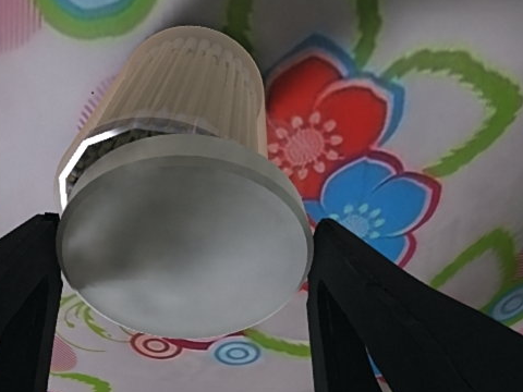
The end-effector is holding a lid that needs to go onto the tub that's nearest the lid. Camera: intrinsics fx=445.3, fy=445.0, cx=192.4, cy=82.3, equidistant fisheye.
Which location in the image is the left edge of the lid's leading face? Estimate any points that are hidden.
(64, 218)
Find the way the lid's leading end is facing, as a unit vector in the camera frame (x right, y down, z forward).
[0.00, -0.37, 0.93]
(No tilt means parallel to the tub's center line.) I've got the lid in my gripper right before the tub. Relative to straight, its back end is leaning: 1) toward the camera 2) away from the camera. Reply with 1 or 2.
1
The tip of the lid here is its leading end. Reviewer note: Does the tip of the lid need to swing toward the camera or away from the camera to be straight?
The tip needs to swing 1.7° toward the camera.
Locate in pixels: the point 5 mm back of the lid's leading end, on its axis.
(185, 255)
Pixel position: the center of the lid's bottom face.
(185, 239)
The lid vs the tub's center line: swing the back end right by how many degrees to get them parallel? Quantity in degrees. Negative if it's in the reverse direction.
-6.4
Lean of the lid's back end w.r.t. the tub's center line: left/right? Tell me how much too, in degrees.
6.4 degrees right
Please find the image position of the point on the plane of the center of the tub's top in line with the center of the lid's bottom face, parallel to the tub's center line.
(189, 220)
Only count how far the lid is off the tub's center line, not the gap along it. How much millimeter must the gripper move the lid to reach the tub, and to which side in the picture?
7.4 mm to the left
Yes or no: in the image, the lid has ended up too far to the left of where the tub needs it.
No
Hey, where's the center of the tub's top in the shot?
(158, 216)
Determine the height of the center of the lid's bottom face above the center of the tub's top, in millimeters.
6.9
